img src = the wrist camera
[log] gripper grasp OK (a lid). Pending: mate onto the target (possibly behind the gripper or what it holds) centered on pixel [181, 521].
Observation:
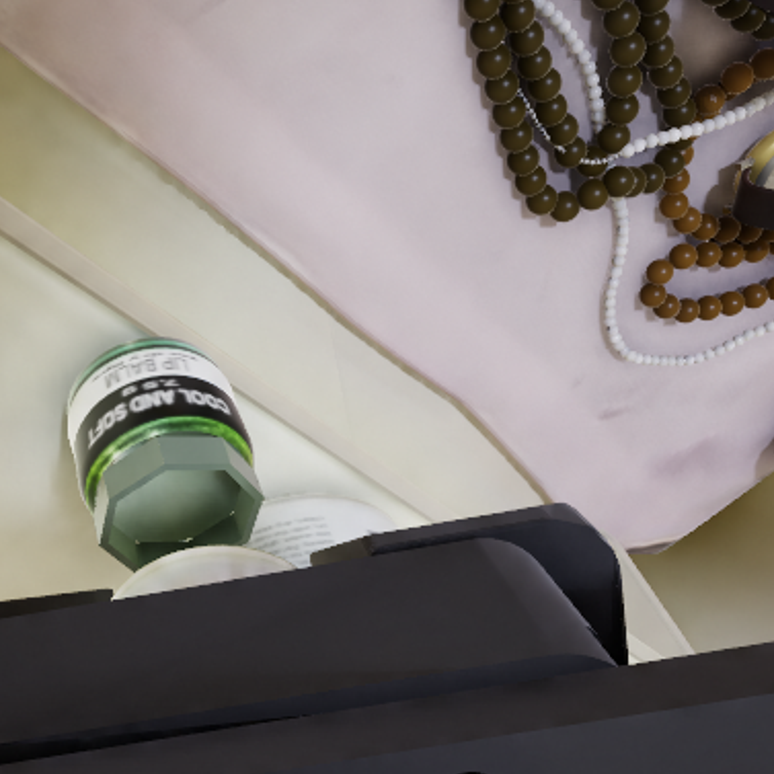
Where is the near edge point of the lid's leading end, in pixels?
[193, 546]
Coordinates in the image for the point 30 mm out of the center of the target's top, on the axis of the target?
[226, 675]
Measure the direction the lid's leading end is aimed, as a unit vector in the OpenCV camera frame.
[-0.06, -0.62, 0.78]
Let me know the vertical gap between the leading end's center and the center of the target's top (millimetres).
21.6 mm
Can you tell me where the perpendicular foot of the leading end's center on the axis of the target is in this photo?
[212, 628]
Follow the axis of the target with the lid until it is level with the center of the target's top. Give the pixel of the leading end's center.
[183, 519]
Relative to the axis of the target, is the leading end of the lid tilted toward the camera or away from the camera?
away
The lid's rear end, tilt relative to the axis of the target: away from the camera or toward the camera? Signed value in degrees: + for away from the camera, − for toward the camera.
-8
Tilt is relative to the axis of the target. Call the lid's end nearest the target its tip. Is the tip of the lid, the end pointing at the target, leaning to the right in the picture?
Yes
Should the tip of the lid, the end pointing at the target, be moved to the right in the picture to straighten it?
No
